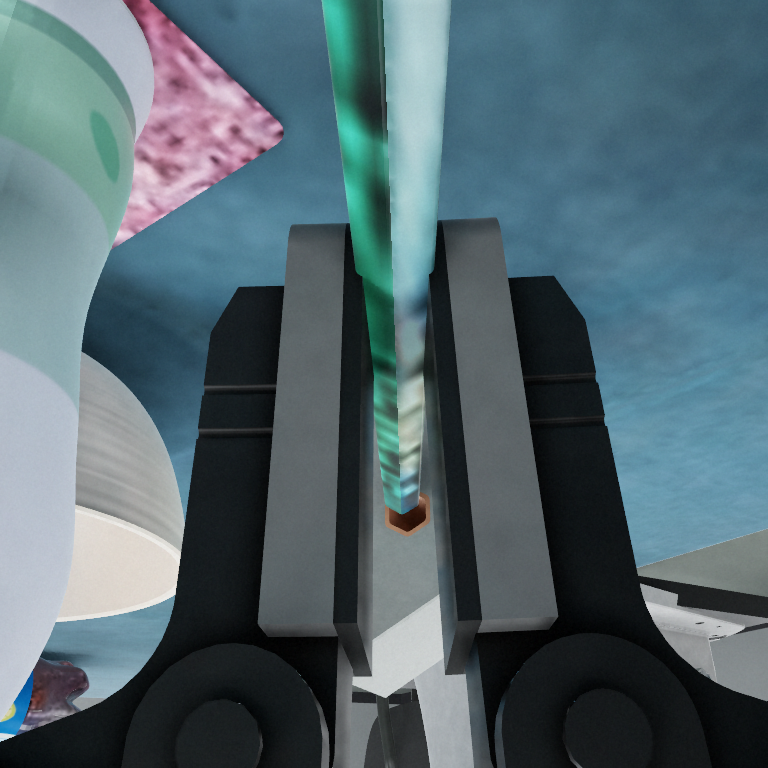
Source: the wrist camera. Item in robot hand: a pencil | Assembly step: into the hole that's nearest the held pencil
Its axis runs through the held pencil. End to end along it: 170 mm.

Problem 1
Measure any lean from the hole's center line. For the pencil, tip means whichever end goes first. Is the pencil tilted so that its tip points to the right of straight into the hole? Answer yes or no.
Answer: no
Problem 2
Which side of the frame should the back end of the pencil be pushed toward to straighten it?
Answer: Left
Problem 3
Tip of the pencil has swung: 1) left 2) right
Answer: 1
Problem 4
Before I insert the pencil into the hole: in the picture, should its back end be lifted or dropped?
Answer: Lifted
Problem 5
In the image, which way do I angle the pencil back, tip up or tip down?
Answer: Tip down
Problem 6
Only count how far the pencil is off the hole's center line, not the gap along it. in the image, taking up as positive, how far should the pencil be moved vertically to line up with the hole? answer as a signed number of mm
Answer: -2.0 mm
